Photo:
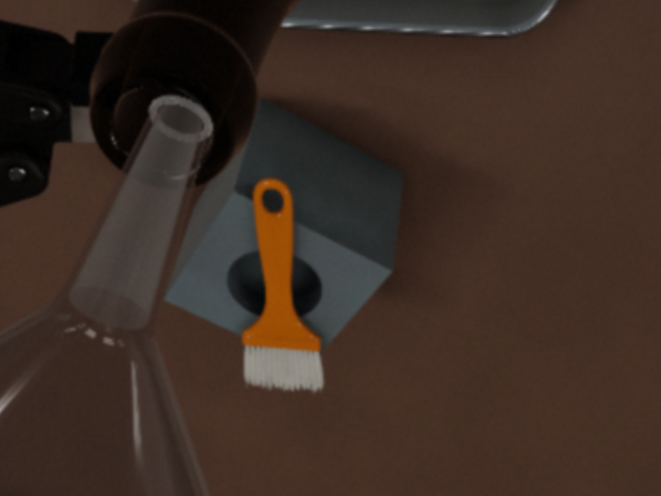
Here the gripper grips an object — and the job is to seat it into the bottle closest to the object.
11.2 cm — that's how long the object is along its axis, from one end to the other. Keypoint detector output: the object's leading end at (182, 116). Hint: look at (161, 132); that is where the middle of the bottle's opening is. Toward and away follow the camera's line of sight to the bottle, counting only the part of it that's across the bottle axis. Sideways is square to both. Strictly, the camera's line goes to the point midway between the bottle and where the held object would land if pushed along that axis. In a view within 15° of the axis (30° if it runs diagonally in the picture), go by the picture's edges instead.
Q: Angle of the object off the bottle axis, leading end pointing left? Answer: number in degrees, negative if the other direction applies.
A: 0
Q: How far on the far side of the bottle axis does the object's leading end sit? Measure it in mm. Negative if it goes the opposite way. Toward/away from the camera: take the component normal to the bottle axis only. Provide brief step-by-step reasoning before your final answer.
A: Leading end at (182, 116), bottle at (161, 132)
Gap along the axis ≈ 2.4 mm
Pushed straight in, it lands at (184, 108)
Its miss has a component of 31.7 px to the near side
Scale that way ≈ 4.15 px/mm
Offset = 31.7 / 4.15 = 7.6 mm
Final answer: -7.6
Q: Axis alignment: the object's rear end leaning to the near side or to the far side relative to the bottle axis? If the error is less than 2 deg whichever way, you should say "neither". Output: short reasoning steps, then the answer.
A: If it were straight, the object would be seen about 37° from end-on
It's seen about 54° from end-on
Its rear end leans 54 - 37 = 17° to the far side, so its leading end points to the near side
Final answer: Far side
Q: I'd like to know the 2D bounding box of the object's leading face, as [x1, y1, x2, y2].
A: [150, 93, 213, 137]
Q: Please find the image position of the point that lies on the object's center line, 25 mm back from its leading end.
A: (140, 223)
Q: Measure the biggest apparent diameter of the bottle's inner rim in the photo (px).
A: 106
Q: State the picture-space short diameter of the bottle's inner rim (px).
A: 81
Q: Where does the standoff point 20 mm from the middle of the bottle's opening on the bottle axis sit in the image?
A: (135, 197)
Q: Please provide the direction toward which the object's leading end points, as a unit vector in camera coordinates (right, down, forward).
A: [0.23, -0.87, 0.44]
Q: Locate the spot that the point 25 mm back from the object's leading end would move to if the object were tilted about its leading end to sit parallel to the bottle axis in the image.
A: (150, 199)
